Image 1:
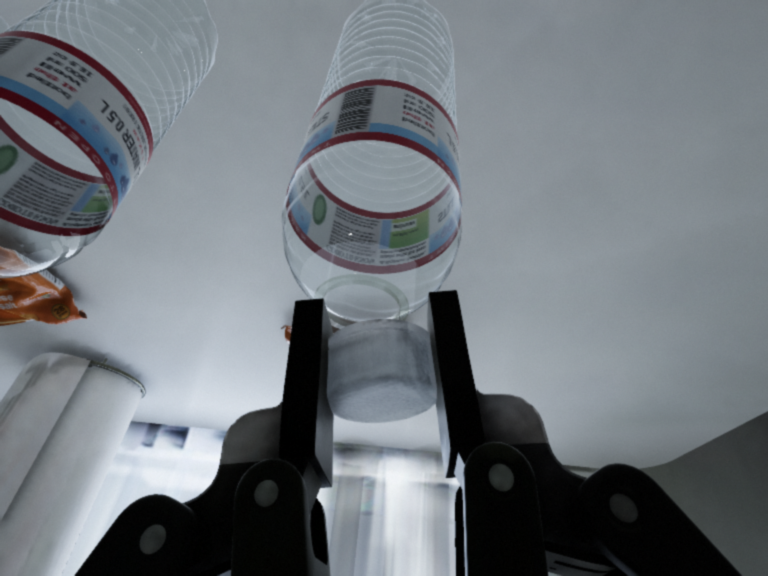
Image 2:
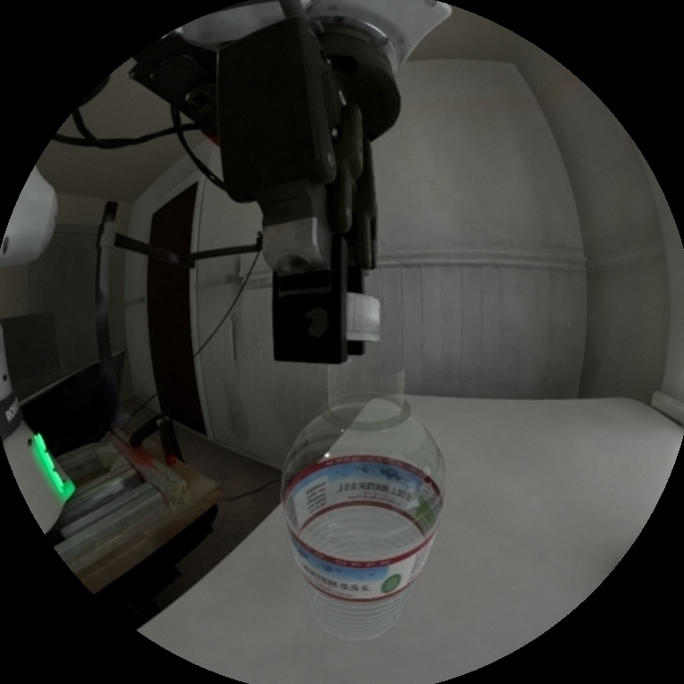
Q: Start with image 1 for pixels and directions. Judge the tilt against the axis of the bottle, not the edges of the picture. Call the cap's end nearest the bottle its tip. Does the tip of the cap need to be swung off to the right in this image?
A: Yes.

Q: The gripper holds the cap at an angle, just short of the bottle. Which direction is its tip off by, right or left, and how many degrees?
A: Left, 8 degrees

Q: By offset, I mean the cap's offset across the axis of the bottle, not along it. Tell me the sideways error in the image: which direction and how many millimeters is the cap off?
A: Right, 6.4 mm

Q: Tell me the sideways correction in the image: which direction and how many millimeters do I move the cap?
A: Left, 6.4 mm

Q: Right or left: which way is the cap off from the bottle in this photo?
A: It's off to the right.

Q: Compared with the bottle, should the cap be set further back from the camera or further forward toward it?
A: Further back

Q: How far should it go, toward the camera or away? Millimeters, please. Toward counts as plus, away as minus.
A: -12.1 mm
